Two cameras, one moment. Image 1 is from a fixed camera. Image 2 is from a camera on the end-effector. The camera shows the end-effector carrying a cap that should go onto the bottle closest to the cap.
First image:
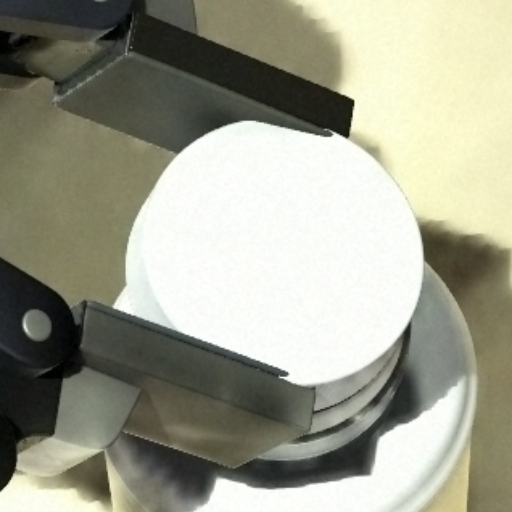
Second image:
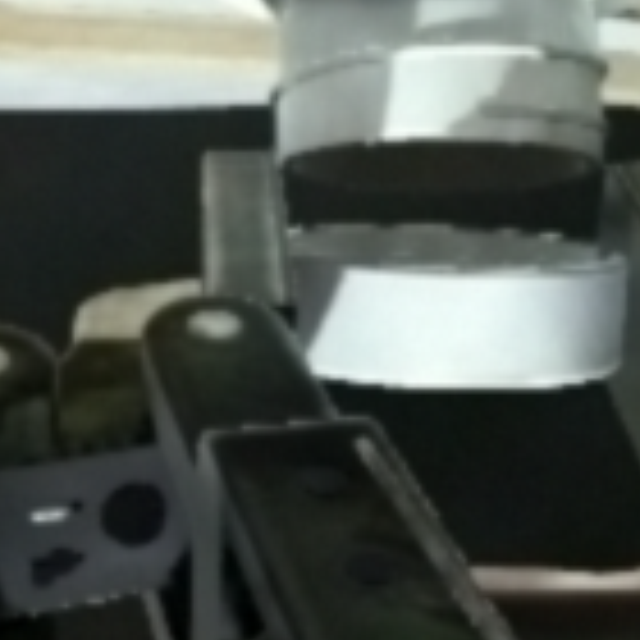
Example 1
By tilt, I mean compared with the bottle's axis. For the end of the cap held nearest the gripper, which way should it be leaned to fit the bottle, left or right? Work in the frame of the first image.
left
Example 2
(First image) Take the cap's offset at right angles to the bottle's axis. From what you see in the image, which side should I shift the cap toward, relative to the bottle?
The right
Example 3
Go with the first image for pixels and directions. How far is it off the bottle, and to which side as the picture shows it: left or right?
1.8 mm to the left
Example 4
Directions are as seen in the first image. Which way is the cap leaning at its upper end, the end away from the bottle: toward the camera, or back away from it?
Toward the camera
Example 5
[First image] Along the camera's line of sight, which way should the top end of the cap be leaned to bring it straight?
Away from the camera
